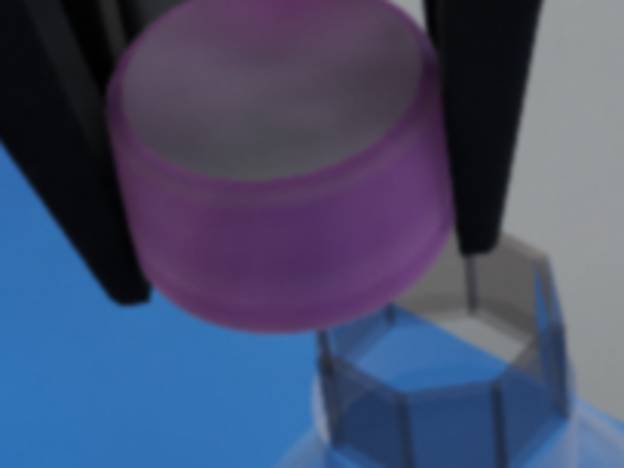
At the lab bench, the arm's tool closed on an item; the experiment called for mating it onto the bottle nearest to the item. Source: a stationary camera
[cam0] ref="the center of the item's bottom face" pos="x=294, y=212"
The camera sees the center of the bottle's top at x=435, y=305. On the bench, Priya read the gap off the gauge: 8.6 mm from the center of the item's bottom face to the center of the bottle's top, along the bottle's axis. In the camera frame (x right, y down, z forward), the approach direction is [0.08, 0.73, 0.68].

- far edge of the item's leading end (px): x=283, y=105
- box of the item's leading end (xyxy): [133, 103, 456, 336]
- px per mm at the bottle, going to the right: 10.7
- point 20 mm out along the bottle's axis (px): x=418, y=144
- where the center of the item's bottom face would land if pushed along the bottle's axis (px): x=305, y=278

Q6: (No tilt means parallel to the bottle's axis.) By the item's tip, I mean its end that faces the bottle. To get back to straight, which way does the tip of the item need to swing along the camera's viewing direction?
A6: Toward the camera

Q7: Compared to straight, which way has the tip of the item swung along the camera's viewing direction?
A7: Away from the camera

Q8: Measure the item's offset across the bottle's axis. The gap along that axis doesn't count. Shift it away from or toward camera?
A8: Toward

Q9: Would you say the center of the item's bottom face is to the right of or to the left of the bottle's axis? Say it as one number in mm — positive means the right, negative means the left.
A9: -12

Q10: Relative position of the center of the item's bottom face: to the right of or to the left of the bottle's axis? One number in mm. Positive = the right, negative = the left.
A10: -12
